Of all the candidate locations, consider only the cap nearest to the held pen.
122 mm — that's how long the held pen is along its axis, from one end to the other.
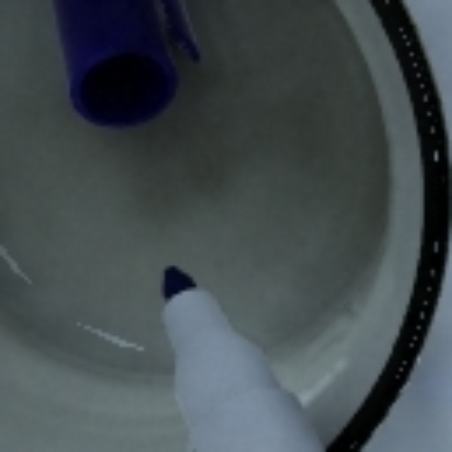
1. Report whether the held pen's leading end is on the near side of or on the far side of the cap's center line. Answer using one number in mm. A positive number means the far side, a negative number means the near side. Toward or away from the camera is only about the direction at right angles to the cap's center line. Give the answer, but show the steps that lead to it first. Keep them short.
Leading end at [169, 269], cap at [124, 89]
Gap along the axis ≈ 33.3 mm
Pushed straight in, it lands at [127, 98]
Its miss has a component of 9.8 px to the far side
Scale that way ≈ 5.13 px/mm
Offset = 9.8 / 5.13 = 1.9 mm
Answer: 1.9
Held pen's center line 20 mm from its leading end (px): [221, 378]
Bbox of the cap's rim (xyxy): [79, 53, 168, 123]
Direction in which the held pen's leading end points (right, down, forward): [-0.37, -0.73, 0.57]
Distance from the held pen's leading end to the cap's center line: 1.9 mm
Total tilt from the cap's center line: 9°
